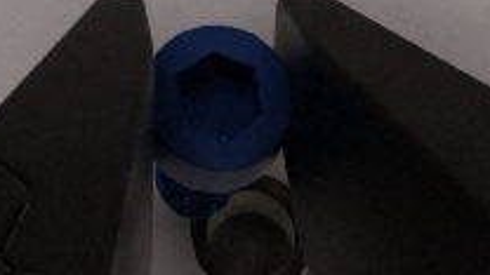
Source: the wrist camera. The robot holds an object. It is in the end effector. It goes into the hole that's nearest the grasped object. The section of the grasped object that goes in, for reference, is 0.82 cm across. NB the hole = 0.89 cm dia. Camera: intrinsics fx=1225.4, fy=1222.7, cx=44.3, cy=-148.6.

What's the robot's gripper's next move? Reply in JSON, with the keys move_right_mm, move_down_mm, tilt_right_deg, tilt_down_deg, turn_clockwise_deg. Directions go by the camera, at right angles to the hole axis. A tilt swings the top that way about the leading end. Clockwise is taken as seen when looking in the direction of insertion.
{"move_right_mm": 5.4, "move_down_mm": 5.2, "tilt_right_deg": -6, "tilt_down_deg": -1, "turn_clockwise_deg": 0}

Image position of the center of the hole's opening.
(250, 233)

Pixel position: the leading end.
(194, 178)

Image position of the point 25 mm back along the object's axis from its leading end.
(216, 104)

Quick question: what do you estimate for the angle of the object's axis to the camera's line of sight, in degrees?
15°

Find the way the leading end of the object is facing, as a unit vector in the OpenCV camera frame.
[0.03, 0.49, 0.87]

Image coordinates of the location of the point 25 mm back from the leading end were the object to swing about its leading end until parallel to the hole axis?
(183, 101)
